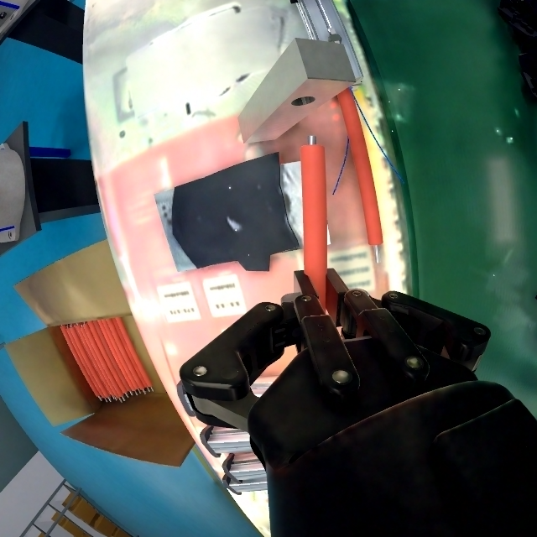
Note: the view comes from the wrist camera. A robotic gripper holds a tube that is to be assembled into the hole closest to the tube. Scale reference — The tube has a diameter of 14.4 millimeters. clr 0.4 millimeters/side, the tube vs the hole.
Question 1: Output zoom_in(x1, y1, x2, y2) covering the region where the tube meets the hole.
zoom_in(190, 30, 390, 230)
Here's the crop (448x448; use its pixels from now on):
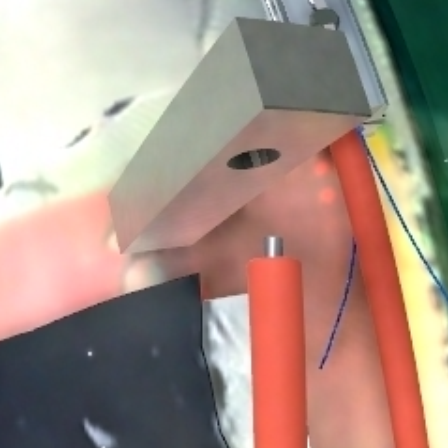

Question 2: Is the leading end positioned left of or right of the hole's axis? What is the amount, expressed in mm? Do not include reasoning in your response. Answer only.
0.3 mm left

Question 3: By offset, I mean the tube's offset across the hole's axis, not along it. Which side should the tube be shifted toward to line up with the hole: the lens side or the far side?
the far side

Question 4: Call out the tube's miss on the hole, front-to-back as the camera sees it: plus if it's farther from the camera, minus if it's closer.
-3.7 mm

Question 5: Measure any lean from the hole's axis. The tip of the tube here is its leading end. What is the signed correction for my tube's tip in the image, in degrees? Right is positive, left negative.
-10°
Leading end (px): (272, 237)
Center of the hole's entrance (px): (253, 159)
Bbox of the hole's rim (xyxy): [226, 148, 280, 169]
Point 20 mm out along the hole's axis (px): (270, 224)
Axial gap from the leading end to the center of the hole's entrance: 24.4 mm
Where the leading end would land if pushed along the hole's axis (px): (251, 155)
